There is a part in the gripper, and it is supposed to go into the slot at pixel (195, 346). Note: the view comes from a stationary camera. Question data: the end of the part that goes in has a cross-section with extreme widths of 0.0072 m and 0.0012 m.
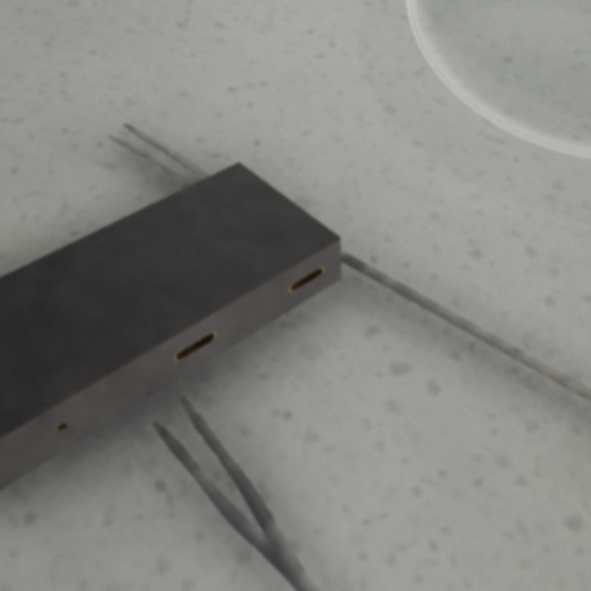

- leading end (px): (168, 410)
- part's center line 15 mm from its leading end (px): (218, 475)
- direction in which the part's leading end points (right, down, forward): [-0.62, -0.53, 0.58]
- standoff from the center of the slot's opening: 6.5 mm
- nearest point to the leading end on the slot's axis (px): (215, 369)
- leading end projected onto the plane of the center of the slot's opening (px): (149, 385)
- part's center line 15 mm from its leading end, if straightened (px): (218, 474)
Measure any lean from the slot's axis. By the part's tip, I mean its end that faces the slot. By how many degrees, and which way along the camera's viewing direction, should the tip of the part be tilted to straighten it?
2° away from the camera
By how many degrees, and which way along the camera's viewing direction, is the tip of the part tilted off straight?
2° toward the camera
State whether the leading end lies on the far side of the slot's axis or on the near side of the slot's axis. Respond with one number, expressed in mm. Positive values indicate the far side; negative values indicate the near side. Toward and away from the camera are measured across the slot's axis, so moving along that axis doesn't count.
0.1
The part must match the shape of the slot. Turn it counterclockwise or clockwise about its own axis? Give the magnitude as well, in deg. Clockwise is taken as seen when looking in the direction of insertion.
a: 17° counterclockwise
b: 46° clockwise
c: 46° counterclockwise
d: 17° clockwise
d
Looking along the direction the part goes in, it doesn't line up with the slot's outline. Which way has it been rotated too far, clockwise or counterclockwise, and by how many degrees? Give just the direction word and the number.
counterclockwise 17
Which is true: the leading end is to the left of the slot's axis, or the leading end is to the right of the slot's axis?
left
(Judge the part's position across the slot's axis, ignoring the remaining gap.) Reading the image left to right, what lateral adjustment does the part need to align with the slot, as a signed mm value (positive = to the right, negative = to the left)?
+10.2 mm
